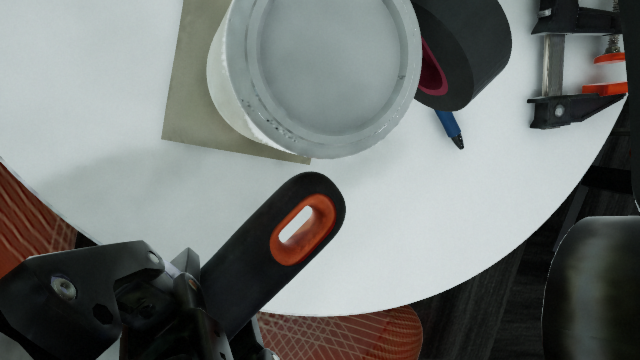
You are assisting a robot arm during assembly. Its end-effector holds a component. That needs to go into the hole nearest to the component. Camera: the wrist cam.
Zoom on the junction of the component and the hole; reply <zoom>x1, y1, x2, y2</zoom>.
<zoom>130, 0, 490, 360</zoom>
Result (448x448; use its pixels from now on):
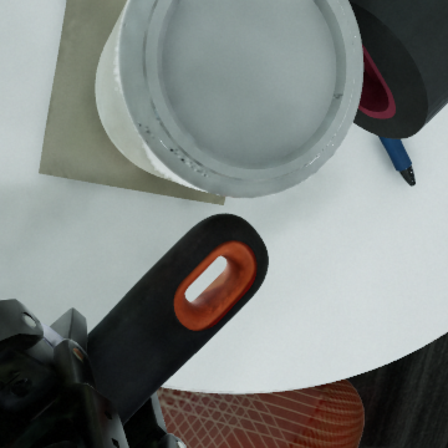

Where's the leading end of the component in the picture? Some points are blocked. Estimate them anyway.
(254, 230)

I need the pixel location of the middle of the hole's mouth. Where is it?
(355, 75)

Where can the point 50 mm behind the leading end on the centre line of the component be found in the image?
(162, 315)

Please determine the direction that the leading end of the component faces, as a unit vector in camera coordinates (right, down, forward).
[0.73, -0.66, 0.17]

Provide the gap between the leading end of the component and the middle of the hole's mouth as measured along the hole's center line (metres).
0.079 m

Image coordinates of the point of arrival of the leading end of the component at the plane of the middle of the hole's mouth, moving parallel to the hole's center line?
(385, 106)

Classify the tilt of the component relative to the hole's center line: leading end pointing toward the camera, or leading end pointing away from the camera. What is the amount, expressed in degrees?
Away, 3°

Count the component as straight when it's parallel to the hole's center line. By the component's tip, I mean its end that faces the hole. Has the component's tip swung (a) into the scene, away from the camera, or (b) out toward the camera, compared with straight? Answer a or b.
a

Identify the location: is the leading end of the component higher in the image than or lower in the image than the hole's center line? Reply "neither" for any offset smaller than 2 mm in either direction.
Lower

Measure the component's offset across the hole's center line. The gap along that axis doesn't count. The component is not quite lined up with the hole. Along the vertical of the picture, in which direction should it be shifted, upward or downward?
Upward

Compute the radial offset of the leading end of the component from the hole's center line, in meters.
0.019 m
